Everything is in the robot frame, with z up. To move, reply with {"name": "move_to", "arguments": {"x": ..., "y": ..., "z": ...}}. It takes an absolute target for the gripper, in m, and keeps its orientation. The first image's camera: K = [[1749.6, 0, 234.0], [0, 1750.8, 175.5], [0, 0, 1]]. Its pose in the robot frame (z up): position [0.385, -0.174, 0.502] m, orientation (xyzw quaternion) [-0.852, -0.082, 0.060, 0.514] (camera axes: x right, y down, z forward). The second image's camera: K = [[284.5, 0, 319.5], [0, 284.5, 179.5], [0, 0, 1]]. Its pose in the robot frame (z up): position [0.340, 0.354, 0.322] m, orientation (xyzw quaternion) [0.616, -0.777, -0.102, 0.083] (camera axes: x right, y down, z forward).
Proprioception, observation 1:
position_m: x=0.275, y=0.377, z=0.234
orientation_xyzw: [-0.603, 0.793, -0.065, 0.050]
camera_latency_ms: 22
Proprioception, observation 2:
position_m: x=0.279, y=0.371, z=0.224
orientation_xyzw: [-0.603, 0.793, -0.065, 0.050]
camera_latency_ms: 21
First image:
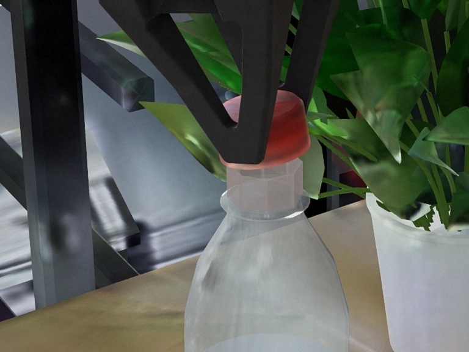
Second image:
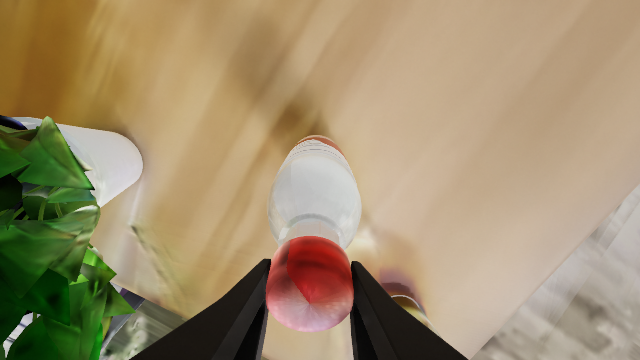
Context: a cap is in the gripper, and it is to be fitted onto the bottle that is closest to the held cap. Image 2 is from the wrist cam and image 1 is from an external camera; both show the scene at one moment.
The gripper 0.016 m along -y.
{"name": "move_to", "arguments": {"x": 0.279, "y": 0.355, "z": 0.224}}
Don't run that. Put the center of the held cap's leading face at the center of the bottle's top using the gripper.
{"name": "move_to", "arguments": {"x": 0.279, "y": 0.371, "z": 0.219}}
